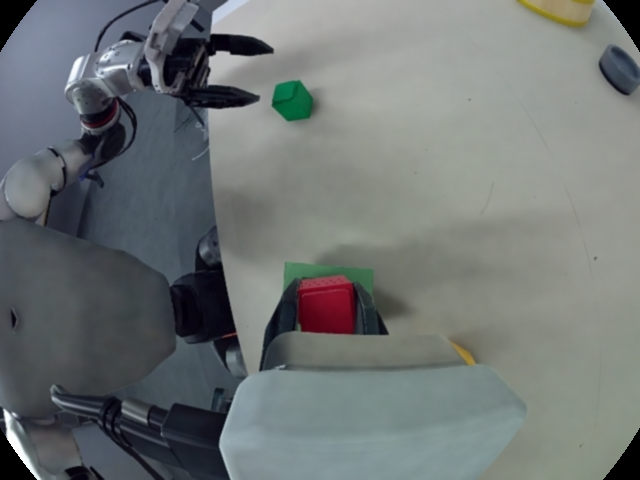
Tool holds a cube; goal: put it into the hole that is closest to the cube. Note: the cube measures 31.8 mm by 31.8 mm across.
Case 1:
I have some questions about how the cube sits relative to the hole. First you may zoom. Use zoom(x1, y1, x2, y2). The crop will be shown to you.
zoom(270, 250, 380, 360)
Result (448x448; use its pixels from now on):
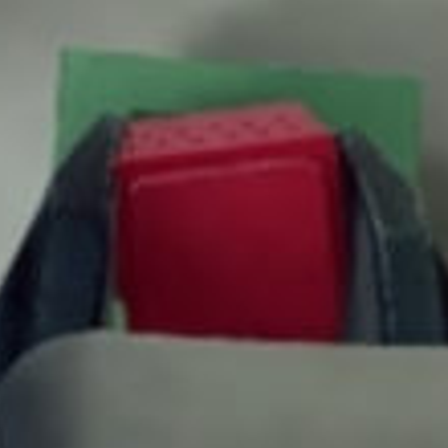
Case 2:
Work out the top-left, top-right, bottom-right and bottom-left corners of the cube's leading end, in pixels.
(116, 123), (299, 101), (318, 276), (139, 298)
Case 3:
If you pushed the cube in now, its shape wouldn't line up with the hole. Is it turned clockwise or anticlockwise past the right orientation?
It's turned anticlockwise past it.
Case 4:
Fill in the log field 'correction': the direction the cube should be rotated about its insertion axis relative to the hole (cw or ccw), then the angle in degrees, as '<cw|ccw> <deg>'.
cw 12
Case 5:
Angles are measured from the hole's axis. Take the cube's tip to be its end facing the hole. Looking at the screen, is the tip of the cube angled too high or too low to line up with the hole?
Too high
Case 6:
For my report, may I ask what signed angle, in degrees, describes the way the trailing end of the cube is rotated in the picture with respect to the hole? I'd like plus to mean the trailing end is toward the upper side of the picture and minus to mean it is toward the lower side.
-12°
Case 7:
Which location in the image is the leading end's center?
(218, 202)
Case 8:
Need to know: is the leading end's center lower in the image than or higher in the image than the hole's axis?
higher
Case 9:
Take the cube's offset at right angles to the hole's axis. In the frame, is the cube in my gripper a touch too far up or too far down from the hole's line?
up
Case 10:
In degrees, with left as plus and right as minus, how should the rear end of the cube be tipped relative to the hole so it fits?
-4°
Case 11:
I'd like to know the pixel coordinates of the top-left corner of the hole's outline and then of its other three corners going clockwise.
(129, 108), (320, 124), (307, 314), (113, 302)
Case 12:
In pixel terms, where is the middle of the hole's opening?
(218, 213)
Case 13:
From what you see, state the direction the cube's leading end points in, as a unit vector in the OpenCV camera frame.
[-0.04, 0.02, 1.00]
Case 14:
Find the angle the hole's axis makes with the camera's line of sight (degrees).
7 deg
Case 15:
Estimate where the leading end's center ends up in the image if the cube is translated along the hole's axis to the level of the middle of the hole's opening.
(215, 202)
